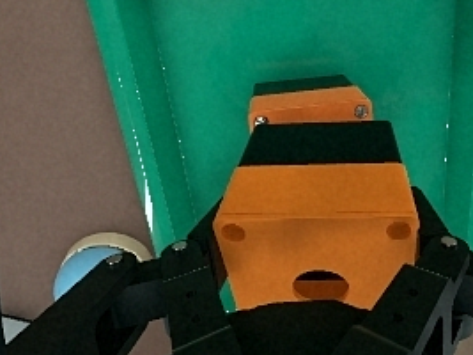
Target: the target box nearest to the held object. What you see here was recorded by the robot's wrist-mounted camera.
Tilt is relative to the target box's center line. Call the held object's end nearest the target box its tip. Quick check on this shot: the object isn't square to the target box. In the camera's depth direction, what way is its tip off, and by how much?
Toward the camera, 7°
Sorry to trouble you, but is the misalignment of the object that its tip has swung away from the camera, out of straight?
No
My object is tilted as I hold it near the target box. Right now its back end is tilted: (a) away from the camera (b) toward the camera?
a
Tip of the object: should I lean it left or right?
Left.
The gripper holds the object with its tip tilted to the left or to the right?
The tip is tilted to the right.
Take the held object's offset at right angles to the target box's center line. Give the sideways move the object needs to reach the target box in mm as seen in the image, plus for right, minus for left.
-3.1 mm
